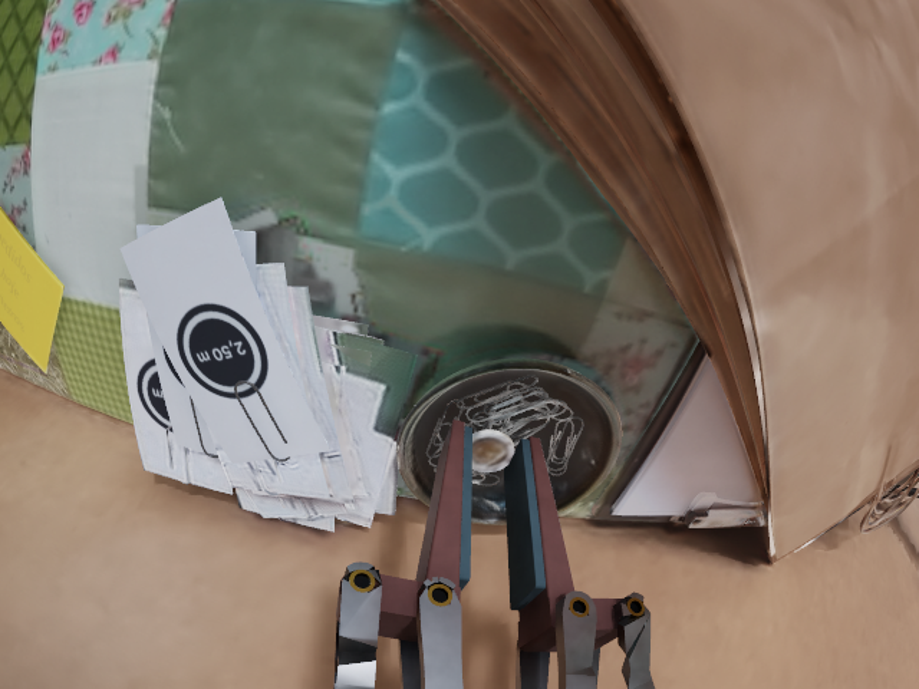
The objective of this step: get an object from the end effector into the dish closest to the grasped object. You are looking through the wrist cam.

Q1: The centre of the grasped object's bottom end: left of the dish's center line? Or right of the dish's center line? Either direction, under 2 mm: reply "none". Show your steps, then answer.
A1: Leading end at (487, 450), dish at (512, 460)
Gap along the axis ≈ 2.5 mm
Pushed straight in, it lands at (487, 445)
Its miss has a component of 23.2 px left
Scale that way ≈ 2.57 px/mm
Offset = 23.2 / 2.57 = 9.0 mm
Answer: left
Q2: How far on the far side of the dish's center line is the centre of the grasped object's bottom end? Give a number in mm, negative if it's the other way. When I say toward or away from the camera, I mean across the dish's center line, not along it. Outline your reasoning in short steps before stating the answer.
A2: Leading end at (487, 450), dish at (512, 460)
Gap along the axis ≈ 2.5 mm
Pushed straight in, it lands at (487, 445)
Its miss has a component of 17.8 px closer to the camera
Scale that way ≈ 1.77 px/mm
Offset = 17.8 / 1.77 = 10.1 mm
Answer: -10.1
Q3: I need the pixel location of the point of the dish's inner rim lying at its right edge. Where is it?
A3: (618, 443)
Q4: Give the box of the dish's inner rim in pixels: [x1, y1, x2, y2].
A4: [403, 370, 616, 522]
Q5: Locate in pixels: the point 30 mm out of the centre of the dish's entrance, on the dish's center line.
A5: (521, 521)
